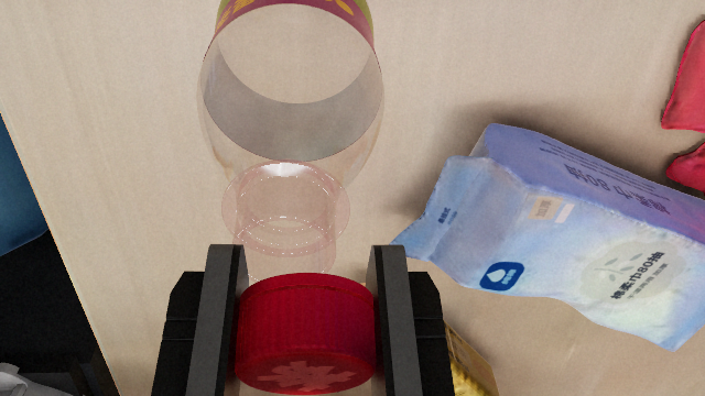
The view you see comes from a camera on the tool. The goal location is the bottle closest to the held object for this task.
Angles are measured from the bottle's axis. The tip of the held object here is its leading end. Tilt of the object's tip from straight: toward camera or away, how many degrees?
Toward, 15°

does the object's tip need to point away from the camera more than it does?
yes

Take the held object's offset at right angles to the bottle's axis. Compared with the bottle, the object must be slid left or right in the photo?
Left
